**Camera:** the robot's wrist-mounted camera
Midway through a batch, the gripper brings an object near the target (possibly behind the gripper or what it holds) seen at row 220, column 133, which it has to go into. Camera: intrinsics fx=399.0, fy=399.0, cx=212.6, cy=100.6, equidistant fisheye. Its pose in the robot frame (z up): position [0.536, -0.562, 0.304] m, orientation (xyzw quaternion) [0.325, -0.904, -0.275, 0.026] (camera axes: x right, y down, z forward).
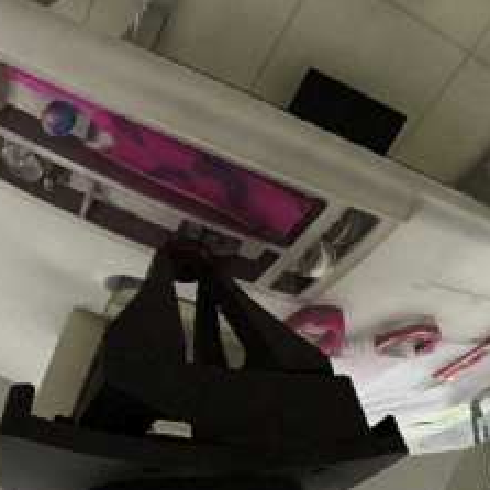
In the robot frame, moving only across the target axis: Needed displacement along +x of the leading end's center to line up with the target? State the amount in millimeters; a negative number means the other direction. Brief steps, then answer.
Move right ≈ -26.0 mm, along [-0.93, -0.37, 0.00]
Move farther from the camera ≈ 0.9 mm, along [-0.37, 0.93, 0.00]
x: -26.0 × -0.93 + 0.9 × -0.37 = 23.8 mm
Answer: 23.8
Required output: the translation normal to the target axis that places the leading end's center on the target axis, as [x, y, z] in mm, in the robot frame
[23.7, 10.6, 0.0]
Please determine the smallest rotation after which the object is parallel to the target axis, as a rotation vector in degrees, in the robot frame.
[-13, 4, 0]
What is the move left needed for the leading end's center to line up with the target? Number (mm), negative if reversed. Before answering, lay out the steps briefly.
Leading end at x=186, y=253, target at x=133, y=220
Gap along the axis ≈ 9.7 mm
Pushed straight in, it lands at x=190, y=236
Its miss has a component of 58.7 px right
Scale that way ≈ 2.26 px/mm
Offset = 58.7 / 2.26 = 26.0 mm
Answer: 26.0
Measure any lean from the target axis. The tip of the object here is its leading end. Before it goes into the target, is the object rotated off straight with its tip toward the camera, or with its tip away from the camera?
It's rotated with its tip away from the camera.
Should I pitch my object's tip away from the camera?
No.
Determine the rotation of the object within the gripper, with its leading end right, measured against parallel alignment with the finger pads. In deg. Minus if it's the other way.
1
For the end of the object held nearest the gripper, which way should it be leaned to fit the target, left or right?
left
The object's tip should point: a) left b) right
b
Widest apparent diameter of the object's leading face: 48 px
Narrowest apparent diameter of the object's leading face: 33 px
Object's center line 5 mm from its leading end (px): x=186, y=261
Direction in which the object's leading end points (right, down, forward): [-0.05, -0.40, 0.92]
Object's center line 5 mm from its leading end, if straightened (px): x=184, y=262
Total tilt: 13°
